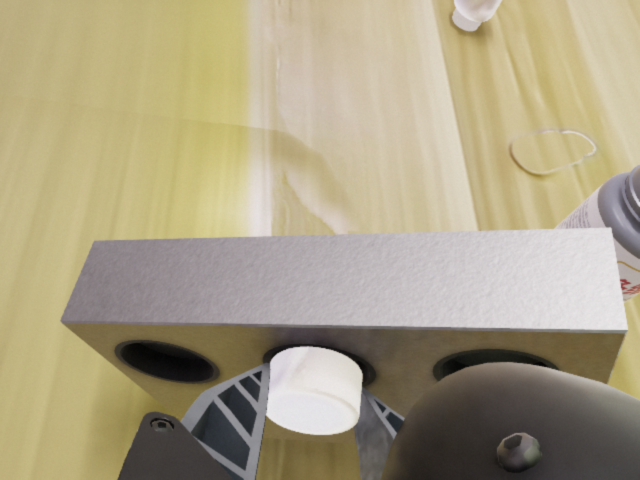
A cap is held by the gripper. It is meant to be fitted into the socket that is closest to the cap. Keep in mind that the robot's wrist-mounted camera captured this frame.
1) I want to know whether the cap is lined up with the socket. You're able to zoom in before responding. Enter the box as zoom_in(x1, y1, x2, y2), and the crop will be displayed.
zoom_in(200, 250, 400, 450)
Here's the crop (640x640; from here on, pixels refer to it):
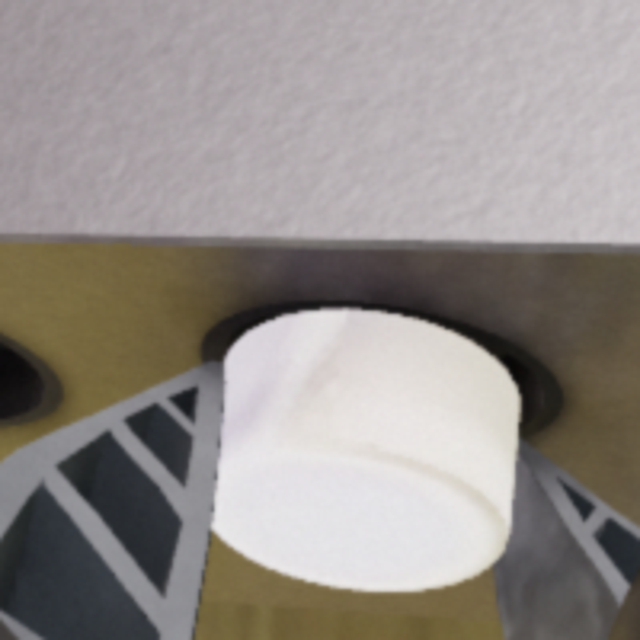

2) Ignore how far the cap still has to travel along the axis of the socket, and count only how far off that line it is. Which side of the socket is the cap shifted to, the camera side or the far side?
The camera side, 3.3 mm.

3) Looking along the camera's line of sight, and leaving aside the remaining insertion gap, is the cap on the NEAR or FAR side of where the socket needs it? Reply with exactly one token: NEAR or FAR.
NEAR
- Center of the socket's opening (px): [380, 380]
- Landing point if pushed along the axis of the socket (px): [374, 365]
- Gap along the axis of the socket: 0.0019 m
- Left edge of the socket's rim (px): [219, 355]
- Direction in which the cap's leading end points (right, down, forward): [0.12, -0.74, 0.66]
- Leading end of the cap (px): [371, 384]
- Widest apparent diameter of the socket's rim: 326 px
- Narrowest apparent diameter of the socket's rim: 124 px
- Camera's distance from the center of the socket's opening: 18.6 cm

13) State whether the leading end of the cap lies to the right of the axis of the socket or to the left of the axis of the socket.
Left

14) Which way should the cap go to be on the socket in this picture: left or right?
right
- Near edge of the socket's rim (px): [390, 314]

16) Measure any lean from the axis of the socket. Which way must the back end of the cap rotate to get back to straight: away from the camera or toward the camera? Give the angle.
Away from the camera, 8°

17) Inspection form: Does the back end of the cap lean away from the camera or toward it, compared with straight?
The back end leans 8° toward the camera.
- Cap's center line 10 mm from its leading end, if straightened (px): [356, 489]
